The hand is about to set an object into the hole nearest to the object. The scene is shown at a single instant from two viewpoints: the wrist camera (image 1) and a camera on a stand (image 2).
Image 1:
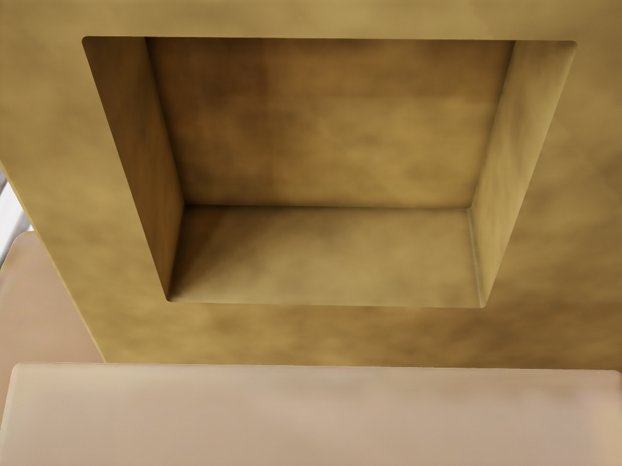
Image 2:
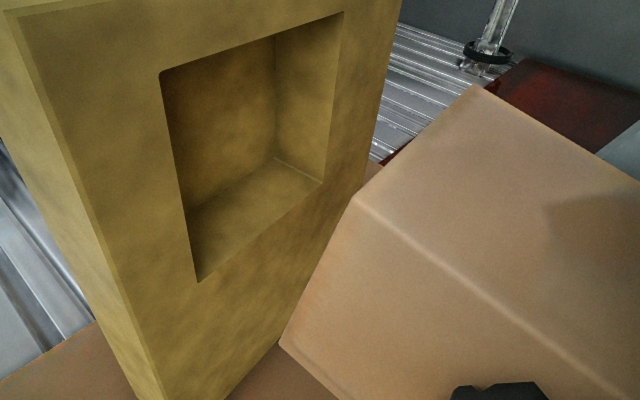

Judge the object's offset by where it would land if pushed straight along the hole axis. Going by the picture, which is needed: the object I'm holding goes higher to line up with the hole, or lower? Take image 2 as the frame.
higher

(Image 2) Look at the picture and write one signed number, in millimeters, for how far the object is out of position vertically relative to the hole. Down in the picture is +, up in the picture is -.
+3.3 mm

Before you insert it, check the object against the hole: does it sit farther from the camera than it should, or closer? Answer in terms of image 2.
Farther

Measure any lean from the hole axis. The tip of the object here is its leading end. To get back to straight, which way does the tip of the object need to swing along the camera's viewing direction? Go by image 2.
Away from the camera

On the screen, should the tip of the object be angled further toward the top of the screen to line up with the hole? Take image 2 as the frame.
No
